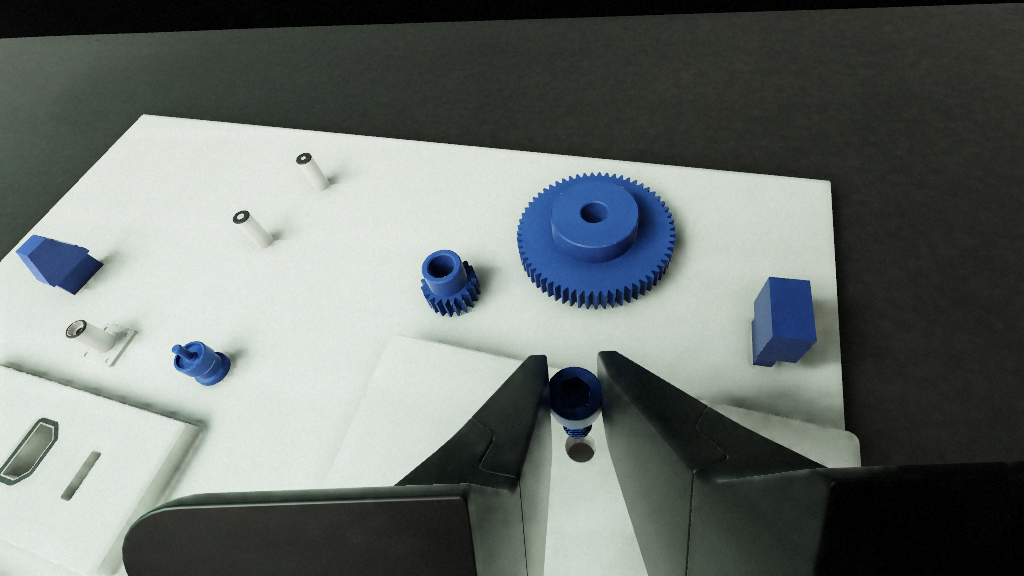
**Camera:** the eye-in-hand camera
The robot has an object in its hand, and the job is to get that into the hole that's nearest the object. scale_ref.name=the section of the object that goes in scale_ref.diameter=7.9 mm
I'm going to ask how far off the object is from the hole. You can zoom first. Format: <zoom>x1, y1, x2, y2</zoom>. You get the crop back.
<zoom>510, 360, 640, 490</zoom>
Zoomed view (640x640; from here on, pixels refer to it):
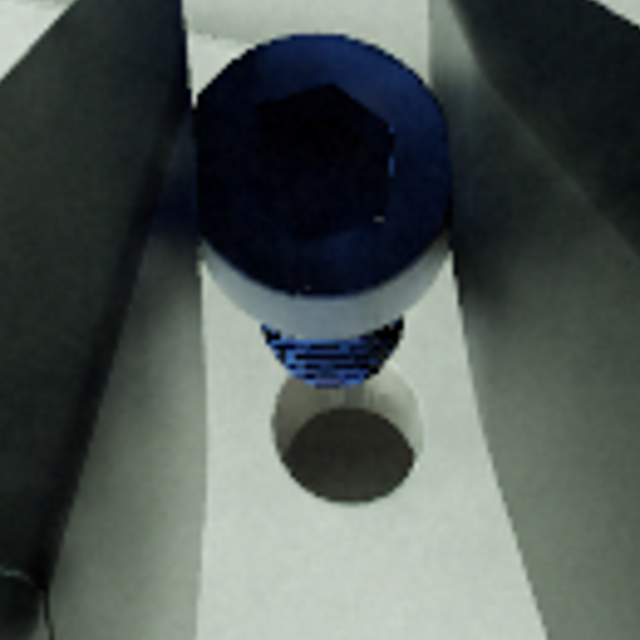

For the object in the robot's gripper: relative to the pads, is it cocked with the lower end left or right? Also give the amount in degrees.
4 degrees right

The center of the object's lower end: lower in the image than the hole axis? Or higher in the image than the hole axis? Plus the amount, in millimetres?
1.7 mm higher

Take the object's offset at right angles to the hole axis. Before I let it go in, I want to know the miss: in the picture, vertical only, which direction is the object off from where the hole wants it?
Up
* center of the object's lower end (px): x=331, y=314
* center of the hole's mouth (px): x=347, y=426
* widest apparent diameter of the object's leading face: 149 px
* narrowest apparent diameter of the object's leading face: 142 px
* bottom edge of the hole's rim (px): x=353, y=503
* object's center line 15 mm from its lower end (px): x=324, y=238
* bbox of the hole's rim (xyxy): [273, 352, 422, 502]
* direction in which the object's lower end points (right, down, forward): [0.14, 0.49, 0.86]
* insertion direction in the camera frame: [0.14, 0.52, 0.84]
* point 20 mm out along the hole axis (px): x=342, y=339

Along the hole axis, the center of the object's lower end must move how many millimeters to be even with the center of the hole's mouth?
Unclear when looking along the axis: roughly 13 to 29 mm. A look from the side would help.
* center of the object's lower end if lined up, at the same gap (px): x=343, y=345
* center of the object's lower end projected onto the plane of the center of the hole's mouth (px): x=337, y=397
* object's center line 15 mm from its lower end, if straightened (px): x=324, y=230
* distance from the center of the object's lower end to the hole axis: 1.8 mm
